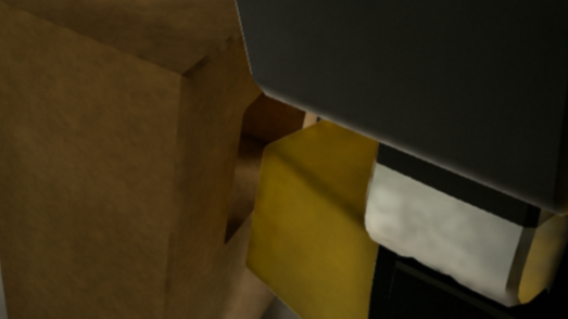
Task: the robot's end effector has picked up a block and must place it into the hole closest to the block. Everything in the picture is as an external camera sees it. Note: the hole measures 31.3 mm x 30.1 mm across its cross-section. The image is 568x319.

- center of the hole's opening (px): (274, 137)
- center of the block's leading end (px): (310, 178)
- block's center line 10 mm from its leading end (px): (353, 211)
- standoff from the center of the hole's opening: 9 mm
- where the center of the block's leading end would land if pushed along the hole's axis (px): (262, 157)
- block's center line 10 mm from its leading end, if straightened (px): (364, 201)
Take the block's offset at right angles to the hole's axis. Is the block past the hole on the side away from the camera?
No
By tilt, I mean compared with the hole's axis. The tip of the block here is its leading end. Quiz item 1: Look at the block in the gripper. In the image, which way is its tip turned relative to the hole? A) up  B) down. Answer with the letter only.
A
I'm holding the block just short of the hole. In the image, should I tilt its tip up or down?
Down
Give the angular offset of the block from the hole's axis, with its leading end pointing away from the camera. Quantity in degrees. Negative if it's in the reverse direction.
17
